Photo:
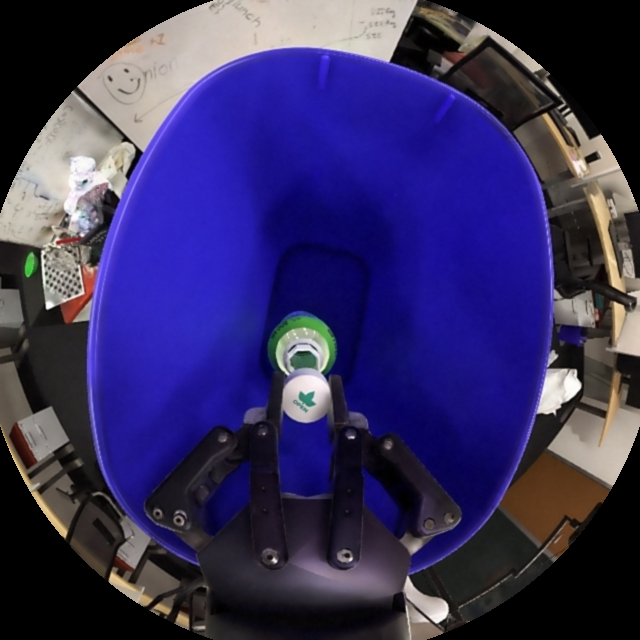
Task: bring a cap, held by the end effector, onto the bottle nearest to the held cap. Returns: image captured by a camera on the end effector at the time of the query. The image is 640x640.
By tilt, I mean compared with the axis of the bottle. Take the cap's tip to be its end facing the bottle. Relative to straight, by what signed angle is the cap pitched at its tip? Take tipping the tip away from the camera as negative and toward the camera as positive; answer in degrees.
-4.7°

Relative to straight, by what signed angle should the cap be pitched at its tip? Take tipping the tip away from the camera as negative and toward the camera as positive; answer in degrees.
+4.7°

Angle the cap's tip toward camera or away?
toward

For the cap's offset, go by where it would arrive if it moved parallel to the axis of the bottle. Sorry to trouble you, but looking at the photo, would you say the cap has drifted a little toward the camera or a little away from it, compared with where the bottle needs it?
away
